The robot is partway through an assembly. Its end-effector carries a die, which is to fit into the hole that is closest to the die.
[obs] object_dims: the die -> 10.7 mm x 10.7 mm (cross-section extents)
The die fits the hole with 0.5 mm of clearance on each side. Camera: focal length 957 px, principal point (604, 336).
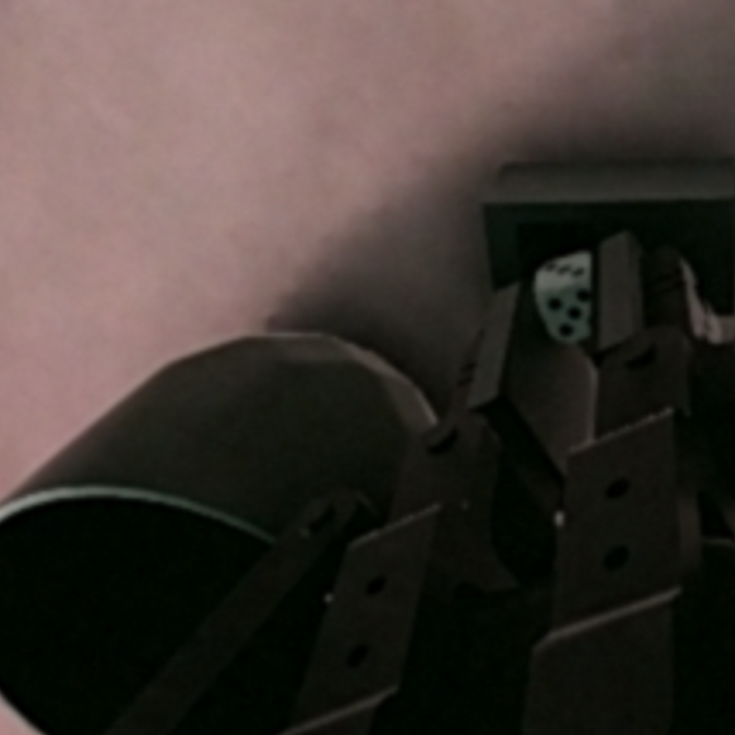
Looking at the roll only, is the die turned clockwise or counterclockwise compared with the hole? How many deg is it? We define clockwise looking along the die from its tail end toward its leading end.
Counterclockwise, 15.1 deg
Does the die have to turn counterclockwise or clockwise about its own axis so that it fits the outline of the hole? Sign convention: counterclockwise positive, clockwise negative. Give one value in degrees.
-15.1
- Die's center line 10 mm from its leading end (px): (574, 310)
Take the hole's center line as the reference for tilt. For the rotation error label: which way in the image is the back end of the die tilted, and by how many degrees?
Right, 6.4°
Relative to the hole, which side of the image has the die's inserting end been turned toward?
Left
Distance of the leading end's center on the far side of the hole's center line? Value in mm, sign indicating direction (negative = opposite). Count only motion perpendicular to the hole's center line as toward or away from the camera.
1
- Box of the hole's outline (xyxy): [521, 227, 594, 289]
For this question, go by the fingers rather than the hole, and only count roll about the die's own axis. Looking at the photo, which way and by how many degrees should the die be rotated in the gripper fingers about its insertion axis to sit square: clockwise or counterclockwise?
counterclockwise, 8.4°
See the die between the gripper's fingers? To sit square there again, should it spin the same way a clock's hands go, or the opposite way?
It should spin the opposite way to a clock's hands, by 8.4°.
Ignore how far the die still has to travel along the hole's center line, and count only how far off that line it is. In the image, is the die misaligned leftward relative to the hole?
No
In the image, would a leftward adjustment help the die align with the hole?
Yes
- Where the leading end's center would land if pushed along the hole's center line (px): (579, 271)
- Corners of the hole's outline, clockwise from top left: (521, 228), (588, 227), (594, 288), (528, 289)
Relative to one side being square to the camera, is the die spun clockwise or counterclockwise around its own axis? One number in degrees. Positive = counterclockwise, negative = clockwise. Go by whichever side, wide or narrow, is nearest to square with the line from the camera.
23.4
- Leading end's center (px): (576, 281)
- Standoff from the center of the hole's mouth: 4 mm
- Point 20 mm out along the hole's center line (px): (537, 314)
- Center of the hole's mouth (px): (558, 258)
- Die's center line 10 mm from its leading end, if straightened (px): (567, 309)
